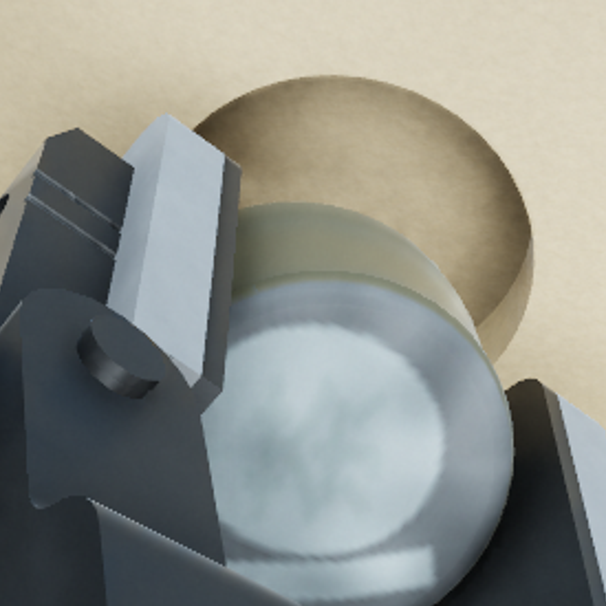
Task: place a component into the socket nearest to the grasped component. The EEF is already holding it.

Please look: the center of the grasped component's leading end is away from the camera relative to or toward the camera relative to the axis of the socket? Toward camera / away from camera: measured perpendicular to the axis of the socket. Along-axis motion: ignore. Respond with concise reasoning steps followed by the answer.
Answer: Leading end at (286, 388), socket at (337, 260)
Gap along the axis ≈ 21.7 mm
Pushed straight in, it lands at (312, 265)
Its miss has a component of 9.9 px away from the camera
Scale that way ≈ 10.04 px/mm
Offset = 9.9 / 10.04 = 1.0 mm
=> Away

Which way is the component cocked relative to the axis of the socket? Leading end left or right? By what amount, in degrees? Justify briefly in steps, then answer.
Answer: Leading end at (286, 388)
10 mm back along its center line: (304, 433)
If it were straight, that would be at (273, 454)
The difference has a component of 26.8 px right
At about 13.3 px/mm, that's 26.8 / 13.3 = 2.0 mm
Its tail end leans asin(2.0 / 10) = 12° that way, so its leading end points left
=> Left, 12 degrees

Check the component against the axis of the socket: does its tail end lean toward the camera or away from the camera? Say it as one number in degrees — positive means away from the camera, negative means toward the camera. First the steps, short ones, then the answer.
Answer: Leading end at (286, 388)
10 mm back along its center line: (304, 433)
If it were straight, that would be at (273, 454)
The difference has a component of 23.5 px toward the camera
At about 11.23 px/mm, that's 23.5 / 11.23 = 2.1 mm
Its tail end leans asin(2.1 / 10) = 12° that way, so its leading end points away from the camera
=> -12
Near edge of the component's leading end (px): (313, 201)
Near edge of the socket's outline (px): (373, 79)
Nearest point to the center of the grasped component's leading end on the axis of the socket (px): (315, 382)
